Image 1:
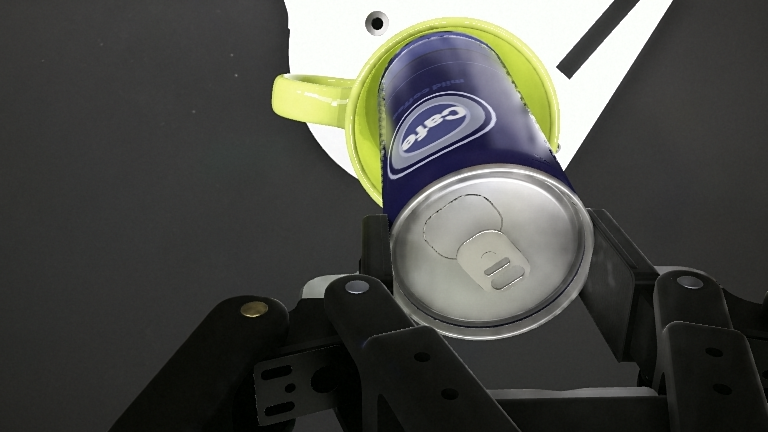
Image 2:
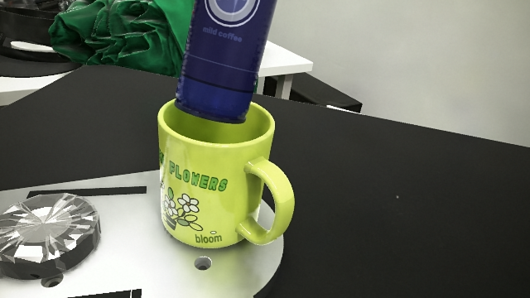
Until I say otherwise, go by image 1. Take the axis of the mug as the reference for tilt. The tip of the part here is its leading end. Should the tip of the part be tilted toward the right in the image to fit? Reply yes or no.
yes
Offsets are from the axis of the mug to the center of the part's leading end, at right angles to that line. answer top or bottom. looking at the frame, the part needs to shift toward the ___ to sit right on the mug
bottom
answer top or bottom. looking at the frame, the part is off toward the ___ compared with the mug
top
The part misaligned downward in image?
No
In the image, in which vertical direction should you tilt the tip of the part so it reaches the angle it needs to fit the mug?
Down
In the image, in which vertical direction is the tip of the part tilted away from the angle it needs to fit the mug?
Up
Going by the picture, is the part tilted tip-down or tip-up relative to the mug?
tip-up
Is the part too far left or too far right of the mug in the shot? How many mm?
Left, 4.4 mm
